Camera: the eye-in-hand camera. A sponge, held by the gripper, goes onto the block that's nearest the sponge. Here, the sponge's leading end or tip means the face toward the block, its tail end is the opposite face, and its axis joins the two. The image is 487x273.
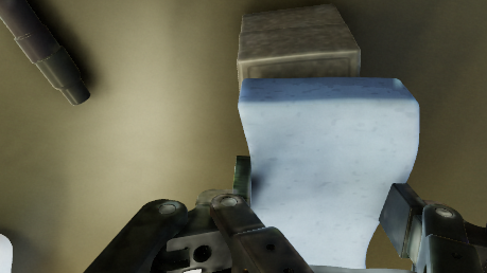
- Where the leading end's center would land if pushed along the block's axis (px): (307, 167)
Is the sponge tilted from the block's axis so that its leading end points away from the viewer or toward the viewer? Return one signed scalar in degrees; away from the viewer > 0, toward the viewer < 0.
3.0
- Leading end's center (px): (309, 178)
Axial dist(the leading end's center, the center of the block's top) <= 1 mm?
No
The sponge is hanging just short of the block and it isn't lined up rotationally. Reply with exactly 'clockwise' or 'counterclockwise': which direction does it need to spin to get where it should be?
counterclockwise
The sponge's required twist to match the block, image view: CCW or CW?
CCW
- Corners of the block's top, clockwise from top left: (234, 58), (363, 47), (349, 242), (262, 248)
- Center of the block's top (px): (302, 168)
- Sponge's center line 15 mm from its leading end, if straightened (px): (313, 203)
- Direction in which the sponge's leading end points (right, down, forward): [-0.01, -0.51, 0.86]
